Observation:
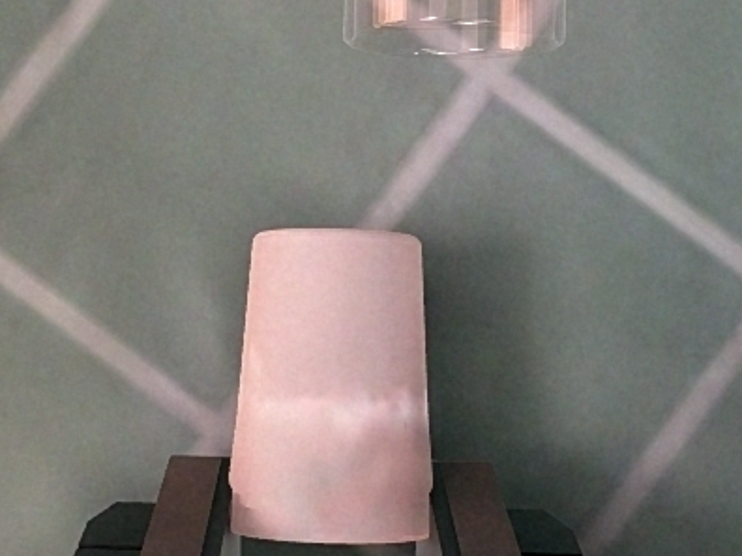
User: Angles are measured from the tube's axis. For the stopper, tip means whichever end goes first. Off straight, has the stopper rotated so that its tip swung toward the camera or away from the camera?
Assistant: Away from the camera

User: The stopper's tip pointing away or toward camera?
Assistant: away

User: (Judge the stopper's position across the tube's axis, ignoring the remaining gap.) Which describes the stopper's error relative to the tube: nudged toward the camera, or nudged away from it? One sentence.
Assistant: It's nudged away from the camera.

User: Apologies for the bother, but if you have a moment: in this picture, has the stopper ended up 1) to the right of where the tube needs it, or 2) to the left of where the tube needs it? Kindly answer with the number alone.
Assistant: 2

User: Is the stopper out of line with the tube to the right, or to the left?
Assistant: left
